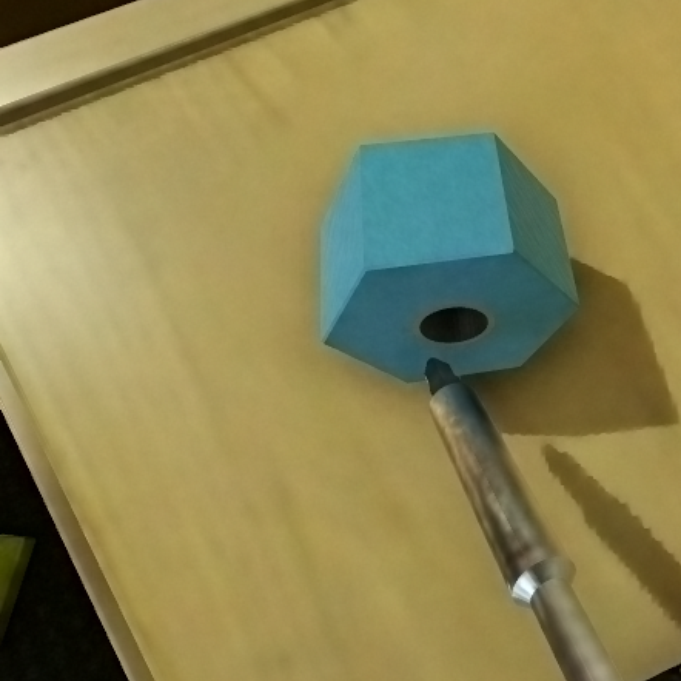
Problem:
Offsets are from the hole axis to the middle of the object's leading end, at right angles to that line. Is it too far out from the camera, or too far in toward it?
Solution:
Too far out from the camera, 3.6 mm.
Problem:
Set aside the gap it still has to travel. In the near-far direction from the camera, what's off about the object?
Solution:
It's too far from the camera.
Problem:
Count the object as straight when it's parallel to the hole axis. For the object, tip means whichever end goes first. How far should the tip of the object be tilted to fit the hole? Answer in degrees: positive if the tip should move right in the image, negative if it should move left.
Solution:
+12°
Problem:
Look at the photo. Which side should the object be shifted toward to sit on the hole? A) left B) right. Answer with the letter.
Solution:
B
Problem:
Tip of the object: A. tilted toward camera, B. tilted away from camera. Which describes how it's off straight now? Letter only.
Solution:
B
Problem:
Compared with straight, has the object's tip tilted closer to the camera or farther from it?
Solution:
Farther from the camera.
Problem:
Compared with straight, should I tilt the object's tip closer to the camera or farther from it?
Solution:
Closer to the camera.
